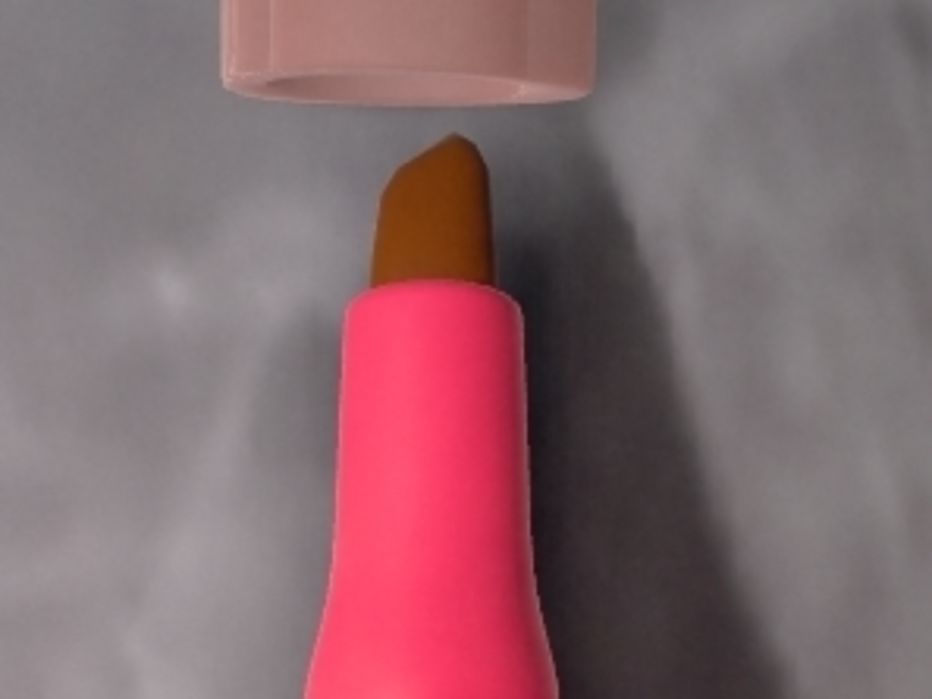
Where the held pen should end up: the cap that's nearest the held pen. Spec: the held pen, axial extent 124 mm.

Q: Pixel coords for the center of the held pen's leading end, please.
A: (444, 133)
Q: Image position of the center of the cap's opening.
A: (398, 88)
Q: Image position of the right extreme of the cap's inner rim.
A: (528, 91)
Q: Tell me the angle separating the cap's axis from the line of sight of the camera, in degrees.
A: 85
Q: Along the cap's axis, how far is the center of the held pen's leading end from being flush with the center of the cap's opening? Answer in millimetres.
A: 1.7 mm
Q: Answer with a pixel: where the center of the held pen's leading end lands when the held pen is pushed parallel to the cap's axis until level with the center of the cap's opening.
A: (445, 88)
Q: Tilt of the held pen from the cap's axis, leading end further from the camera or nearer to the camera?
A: further
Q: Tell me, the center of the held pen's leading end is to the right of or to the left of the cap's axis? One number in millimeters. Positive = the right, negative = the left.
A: +2.0
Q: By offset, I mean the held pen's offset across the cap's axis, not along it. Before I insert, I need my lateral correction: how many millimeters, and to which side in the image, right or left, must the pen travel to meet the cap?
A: 2.0 mm, left
